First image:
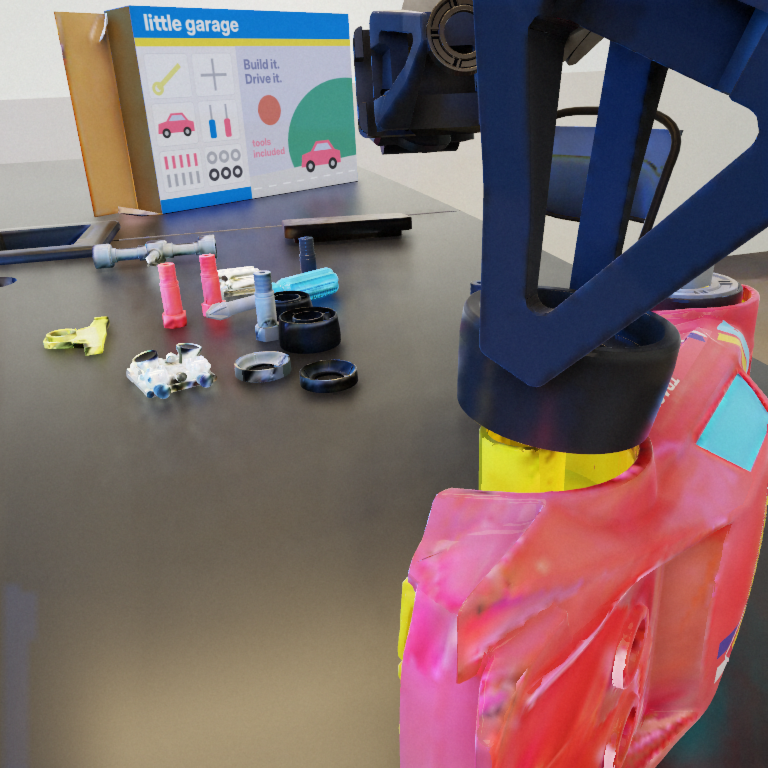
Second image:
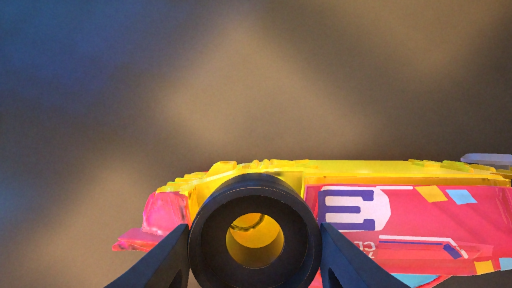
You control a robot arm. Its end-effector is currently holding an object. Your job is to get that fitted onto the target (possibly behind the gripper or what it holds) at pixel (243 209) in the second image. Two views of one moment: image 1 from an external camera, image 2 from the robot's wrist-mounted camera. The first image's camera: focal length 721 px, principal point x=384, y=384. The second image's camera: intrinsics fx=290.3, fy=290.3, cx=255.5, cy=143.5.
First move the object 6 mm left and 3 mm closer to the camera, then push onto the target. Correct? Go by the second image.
No. Tilt the object's back end 6 degrees left and 6 degrees closer to the camera, pivoting on its leading end. Then make that move, and guide it straight on.
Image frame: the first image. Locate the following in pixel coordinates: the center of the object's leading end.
x=551, y=408
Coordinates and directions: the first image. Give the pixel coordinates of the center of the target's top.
x=522, y=429
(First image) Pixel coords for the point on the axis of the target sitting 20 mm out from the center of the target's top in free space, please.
x=525, y=348
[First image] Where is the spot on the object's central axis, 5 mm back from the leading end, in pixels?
x=555, y=388
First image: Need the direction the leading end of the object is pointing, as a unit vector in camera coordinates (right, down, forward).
[-0.09, 0.91, 0.40]
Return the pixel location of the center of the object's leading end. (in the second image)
x=254, y=223
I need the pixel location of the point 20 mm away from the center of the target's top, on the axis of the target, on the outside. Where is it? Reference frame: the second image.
x=237, y=223
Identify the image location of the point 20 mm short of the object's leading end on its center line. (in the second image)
x=254, y=247
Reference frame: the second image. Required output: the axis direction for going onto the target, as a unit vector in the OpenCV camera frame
[0.06, -0.03, 1.00]
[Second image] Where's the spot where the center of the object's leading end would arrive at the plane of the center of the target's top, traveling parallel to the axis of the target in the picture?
x=255, y=220
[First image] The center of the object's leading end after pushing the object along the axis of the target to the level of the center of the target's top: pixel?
x=550, y=425
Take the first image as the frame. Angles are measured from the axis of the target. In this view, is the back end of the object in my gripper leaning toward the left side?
No
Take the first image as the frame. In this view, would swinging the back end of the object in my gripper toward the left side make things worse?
No
